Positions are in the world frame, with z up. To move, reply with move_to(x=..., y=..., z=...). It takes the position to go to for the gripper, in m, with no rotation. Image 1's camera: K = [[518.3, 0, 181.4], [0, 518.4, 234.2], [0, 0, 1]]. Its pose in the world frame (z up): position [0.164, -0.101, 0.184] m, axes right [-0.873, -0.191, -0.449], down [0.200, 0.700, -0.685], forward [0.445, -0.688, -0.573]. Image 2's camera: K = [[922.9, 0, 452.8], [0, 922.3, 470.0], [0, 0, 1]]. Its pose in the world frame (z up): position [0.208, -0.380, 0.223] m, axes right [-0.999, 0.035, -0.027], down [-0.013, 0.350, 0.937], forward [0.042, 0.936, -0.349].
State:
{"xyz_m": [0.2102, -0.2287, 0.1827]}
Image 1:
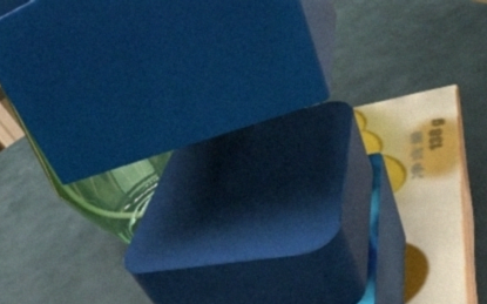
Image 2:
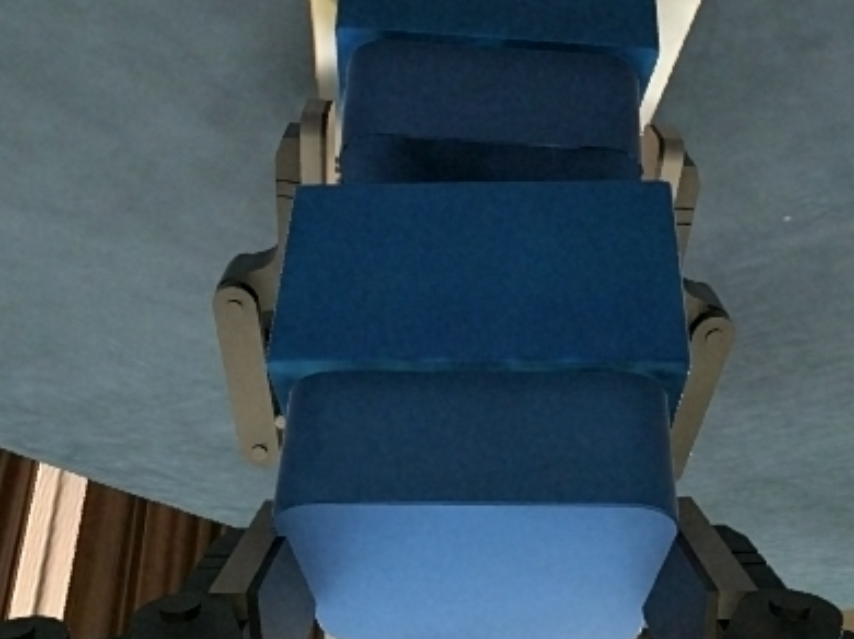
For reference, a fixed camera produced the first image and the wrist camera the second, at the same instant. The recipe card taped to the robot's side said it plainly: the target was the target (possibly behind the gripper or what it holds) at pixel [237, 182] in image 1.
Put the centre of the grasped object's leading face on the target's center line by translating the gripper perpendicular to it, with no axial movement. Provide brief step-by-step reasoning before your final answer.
Now at [0.2102, -0.2287, 0.1827]
Move by [0.0008, 0.0090, 0.0000]
x: 0.2102 + 0.0008 = 0.2110
y: -0.2287 + 0.0090 = -0.2197
z: 0.1827 + 0.0000 = 0.1827
=> move_to(x=0.2110, y=-0.2197, z=0.1827)

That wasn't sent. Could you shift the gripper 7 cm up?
move_to(x=0.2102, y=-0.2287, z=0.2527)
